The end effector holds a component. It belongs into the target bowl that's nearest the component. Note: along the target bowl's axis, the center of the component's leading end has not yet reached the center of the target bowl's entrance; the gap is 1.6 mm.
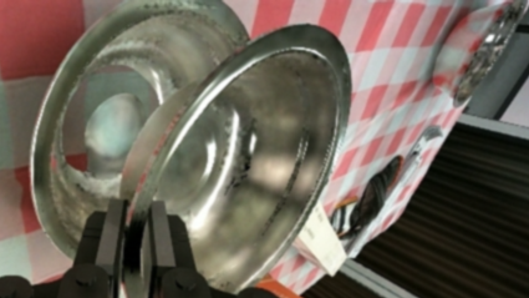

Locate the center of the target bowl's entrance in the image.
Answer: (164, 158)

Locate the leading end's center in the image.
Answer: (182, 167)

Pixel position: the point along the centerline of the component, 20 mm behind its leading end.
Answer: (211, 183)

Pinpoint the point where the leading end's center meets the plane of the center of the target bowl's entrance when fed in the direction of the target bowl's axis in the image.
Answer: (180, 166)

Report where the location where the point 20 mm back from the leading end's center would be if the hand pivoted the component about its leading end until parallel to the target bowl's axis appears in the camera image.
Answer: (211, 183)

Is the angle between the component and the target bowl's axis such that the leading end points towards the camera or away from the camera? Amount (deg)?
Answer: 0 degrees

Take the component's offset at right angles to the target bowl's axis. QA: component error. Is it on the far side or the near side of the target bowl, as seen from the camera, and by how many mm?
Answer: Far side, 13.8 mm

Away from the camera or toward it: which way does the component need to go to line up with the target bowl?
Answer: toward

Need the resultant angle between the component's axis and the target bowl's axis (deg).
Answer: 1
